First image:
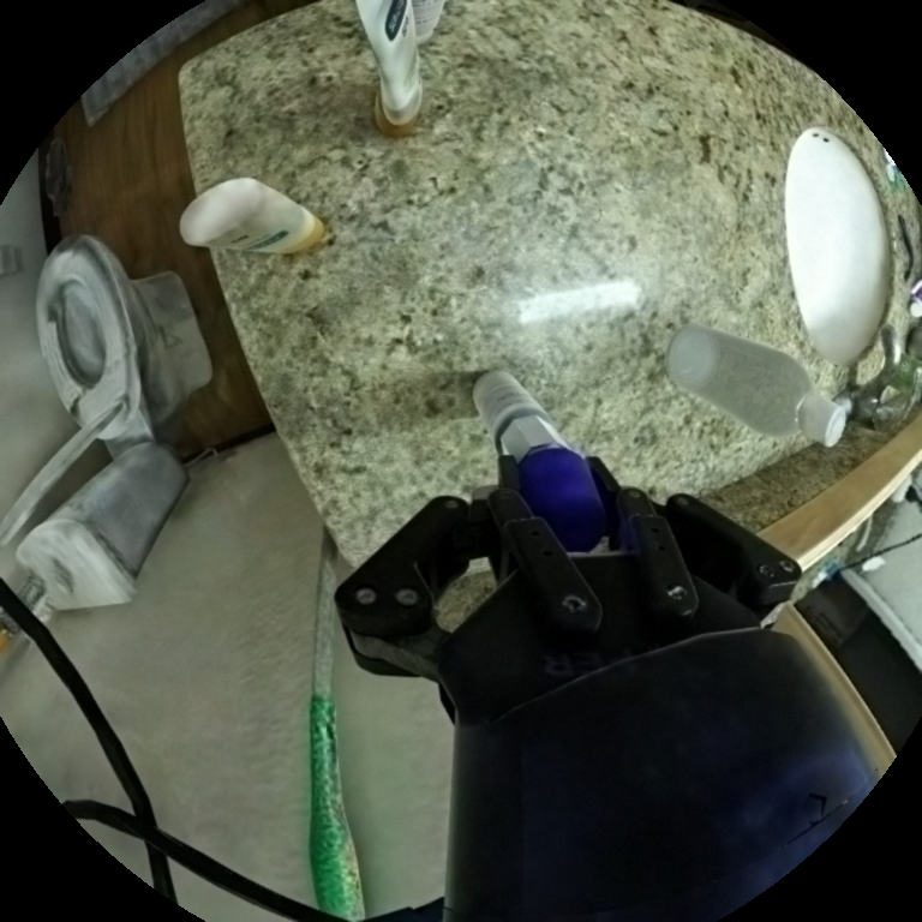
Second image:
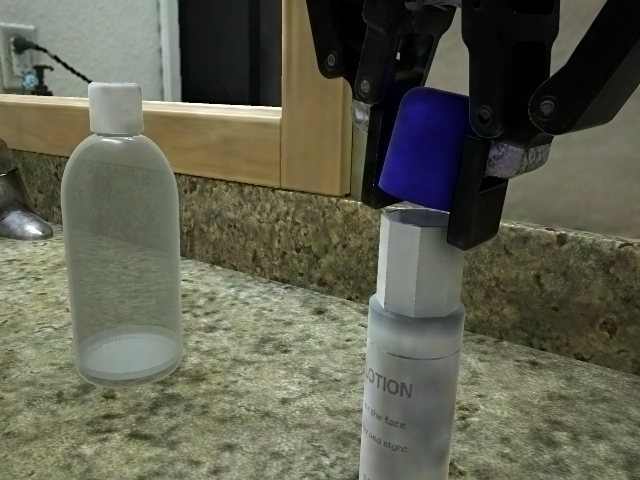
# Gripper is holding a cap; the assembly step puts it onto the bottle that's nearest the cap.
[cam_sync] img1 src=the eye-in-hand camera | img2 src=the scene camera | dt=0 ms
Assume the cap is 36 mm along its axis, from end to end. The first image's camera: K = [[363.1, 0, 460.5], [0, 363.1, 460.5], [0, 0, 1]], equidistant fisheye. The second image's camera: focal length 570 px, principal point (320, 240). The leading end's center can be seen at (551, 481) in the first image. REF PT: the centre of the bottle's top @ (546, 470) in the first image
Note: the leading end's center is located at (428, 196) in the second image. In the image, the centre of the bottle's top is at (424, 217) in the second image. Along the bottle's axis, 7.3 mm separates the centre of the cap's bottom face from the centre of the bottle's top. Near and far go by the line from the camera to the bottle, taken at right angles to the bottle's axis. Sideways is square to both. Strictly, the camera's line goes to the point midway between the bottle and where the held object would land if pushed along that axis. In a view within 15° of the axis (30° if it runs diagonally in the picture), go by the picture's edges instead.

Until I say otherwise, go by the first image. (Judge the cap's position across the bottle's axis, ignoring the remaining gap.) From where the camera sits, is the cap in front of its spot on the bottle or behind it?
behind

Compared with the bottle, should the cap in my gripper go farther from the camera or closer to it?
It should go closer to the camera.
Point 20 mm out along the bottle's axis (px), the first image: (561, 494)
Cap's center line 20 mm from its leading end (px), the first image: (558, 511)
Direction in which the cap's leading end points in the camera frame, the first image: [0.05, -0.56, 0.83]
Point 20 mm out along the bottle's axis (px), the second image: (428, 161)
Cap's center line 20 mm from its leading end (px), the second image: (443, 141)
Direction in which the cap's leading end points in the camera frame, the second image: [-0.21, 0.93, 0.31]
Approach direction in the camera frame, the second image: [-0.02, 0.97, 0.26]
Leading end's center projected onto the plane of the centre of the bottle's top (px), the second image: (426, 216)
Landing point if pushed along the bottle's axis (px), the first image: (546, 473)

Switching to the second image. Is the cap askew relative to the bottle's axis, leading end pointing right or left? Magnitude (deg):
11° left

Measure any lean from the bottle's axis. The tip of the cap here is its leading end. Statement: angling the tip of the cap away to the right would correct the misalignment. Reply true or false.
true
